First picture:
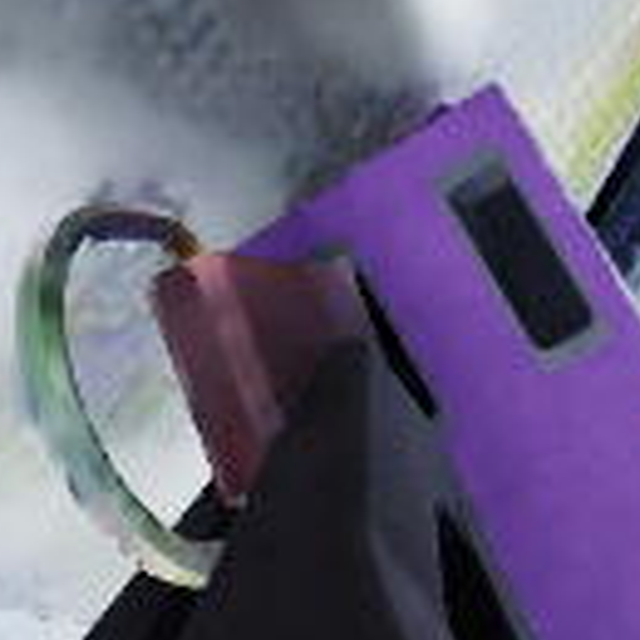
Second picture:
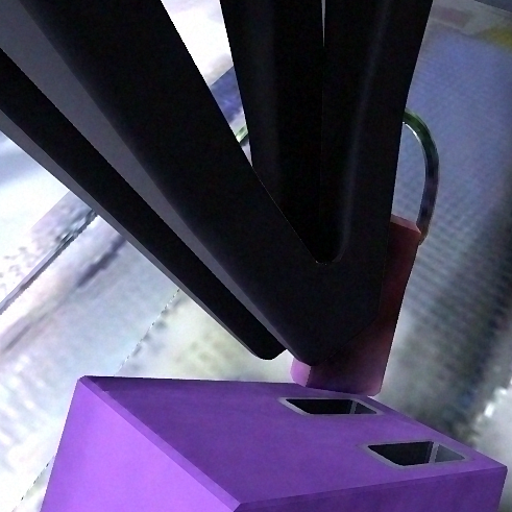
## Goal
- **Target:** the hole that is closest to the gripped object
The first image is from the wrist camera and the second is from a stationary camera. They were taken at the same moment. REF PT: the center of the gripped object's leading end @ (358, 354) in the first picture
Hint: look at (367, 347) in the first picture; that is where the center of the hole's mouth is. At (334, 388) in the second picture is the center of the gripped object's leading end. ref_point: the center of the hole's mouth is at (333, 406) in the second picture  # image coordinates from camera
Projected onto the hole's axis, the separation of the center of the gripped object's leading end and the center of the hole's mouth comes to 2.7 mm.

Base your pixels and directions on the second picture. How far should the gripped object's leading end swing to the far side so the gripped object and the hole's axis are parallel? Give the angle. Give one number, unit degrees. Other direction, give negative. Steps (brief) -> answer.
If it were straight, the gripped object would be seen about 78° from end-on
It's seen about 81° from end-on
Its back end leans 81 - 78 = 3° to the far side, so its leading end points to the near side
So: 3

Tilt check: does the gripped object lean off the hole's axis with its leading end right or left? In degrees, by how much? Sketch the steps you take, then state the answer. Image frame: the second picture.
Leading end at (334, 388)
30 mm back along its center line: (380, 204)
If it were straight, that would be at (383, 204)
The difference has a component of 2.9 px left
At about 6.33 px/mm, that's 2.9 / 6.33 = 0.5 mm
Its back end leans asin(0.5 / 30) = 1° that way, so its leading end points right
So: right, 1°

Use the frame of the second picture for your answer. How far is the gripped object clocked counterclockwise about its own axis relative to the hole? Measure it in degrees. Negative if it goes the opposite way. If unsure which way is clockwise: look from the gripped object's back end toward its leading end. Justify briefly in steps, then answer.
Across its leading end, its midline runs from (295, 383) to (370, 394)
Matched to the hole, that would run from (300, 385) to (365, 391)
So it's rolled about 8° clockwise
So: -8

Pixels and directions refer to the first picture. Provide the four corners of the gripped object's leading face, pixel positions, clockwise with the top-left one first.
(303, 282), (351, 261), (416, 429), (366, 448)

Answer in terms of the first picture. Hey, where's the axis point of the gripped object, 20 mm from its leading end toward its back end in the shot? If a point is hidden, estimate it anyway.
(268, 370)

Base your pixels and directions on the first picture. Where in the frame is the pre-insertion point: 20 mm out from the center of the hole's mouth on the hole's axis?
(299, 363)

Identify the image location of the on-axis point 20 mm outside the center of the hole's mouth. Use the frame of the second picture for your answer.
(366, 282)

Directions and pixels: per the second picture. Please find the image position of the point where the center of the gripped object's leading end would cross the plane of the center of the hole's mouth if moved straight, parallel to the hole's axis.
(330, 405)

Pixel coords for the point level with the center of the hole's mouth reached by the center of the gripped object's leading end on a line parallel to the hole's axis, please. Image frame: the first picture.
(366, 352)
